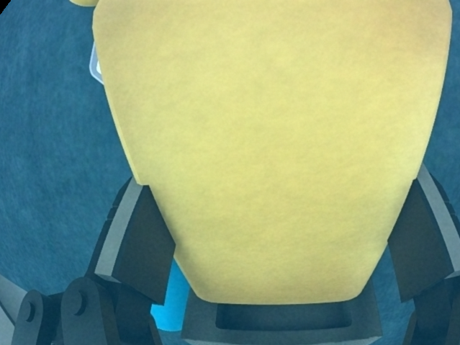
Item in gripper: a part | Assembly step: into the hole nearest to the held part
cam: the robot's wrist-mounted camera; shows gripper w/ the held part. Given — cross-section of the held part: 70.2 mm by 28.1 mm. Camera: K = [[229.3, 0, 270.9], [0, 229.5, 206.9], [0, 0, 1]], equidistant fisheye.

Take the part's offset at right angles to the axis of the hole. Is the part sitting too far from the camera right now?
Yes
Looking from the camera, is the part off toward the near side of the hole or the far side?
Far side
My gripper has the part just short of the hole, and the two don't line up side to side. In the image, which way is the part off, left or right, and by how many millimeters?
Left, 2.2 mm
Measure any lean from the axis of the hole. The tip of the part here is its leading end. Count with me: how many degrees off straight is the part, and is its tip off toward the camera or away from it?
4 degrees, toward the camera.
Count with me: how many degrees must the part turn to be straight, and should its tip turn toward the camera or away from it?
4 degrees, away from the camera.
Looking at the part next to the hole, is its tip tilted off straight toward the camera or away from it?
Its tip is tilted off toward the camera.
